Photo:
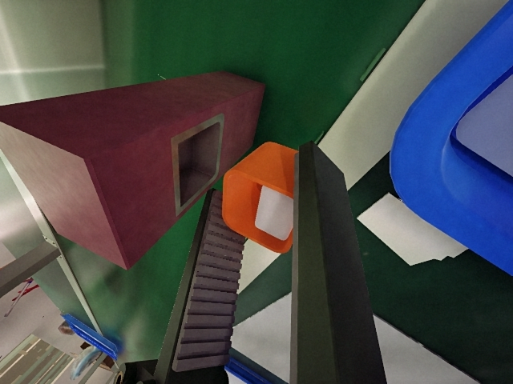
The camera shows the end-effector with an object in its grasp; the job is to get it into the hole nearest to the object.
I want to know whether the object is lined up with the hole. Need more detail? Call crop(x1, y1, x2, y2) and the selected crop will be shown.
crop(150, 60, 330, 240)
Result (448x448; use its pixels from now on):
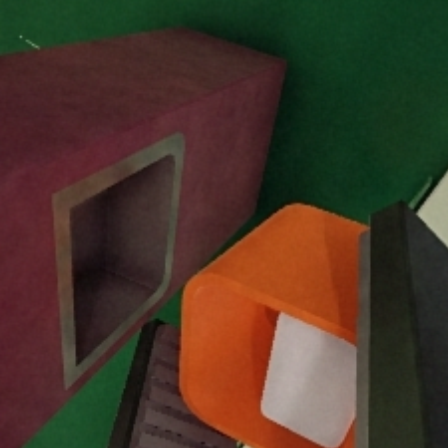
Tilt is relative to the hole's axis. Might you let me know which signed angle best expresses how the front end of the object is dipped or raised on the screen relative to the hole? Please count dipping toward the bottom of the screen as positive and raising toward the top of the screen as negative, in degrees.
-1.6°
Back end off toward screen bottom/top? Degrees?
Toward screen bottom, 1.6°
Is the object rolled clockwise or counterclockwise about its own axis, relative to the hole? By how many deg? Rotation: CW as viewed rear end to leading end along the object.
1.8° counterclockwise
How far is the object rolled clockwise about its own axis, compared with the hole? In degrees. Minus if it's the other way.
-1.8
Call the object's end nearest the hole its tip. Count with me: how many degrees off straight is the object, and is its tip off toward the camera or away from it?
8.0 degrees, away from the camera.
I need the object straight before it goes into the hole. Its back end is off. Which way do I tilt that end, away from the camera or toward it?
Away from the camera.
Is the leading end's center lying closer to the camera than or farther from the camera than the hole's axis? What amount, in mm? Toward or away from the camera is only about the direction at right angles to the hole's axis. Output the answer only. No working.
0.2 mm closer
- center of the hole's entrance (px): [127, 255]
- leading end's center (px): [230, 297]
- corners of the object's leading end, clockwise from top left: [183, 274], [279, 202], [260, 312], [178, 399]
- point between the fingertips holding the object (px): [288, 315]
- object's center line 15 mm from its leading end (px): [301, 329]
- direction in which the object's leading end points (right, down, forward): [-0.87, -0.39, 0.28]
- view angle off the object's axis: 68.5°
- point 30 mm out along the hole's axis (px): [267, 312]
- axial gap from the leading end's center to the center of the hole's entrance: 22.4 mm
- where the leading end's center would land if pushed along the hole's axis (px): [127, 256]
